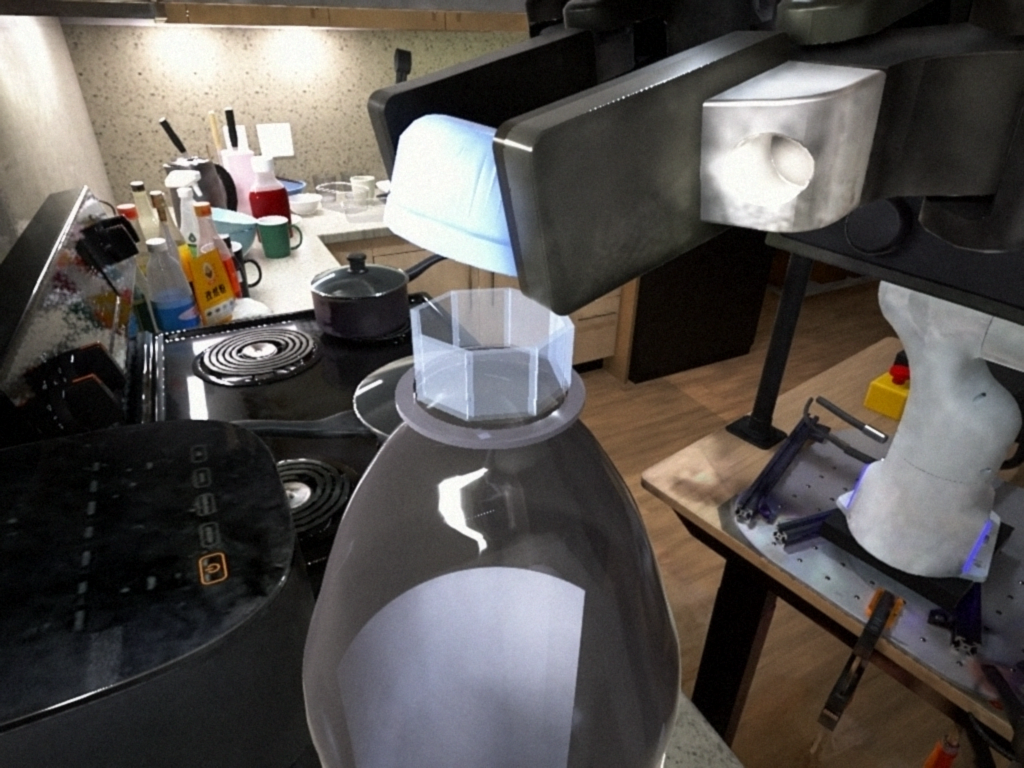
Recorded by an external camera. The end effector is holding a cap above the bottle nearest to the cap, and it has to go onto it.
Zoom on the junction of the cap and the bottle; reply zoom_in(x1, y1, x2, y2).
zoom_in(350, 100, 710, 460)
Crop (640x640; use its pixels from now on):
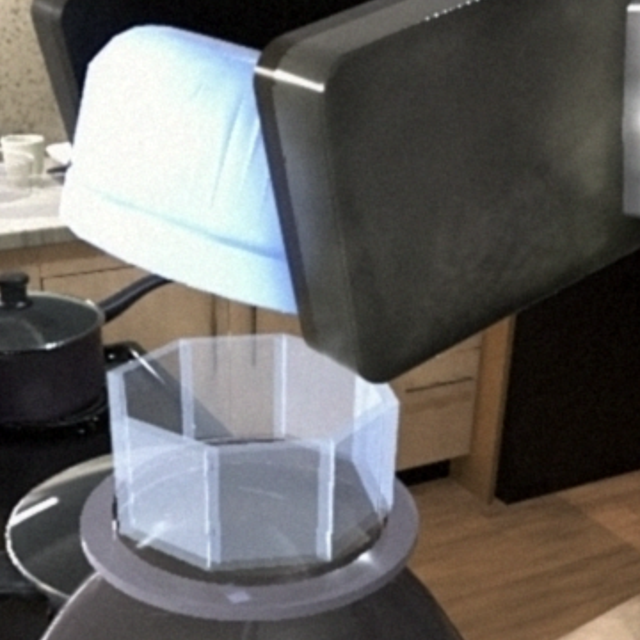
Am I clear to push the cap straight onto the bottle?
Not yet. Swing the cap's rear end 15° to the left and 6° nearer to the camera, pivoting on its lower end. Move the cap 0.9 mm to the left and 3.5 mm further from the camera. Then push it straight on.
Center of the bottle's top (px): (248, 386)
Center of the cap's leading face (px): (258, 261)
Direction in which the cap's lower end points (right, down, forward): [-0.26, 0.89, 0.39]
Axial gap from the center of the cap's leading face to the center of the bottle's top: 12.5 mm
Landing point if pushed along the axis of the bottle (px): (259, 402)
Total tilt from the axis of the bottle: 16°
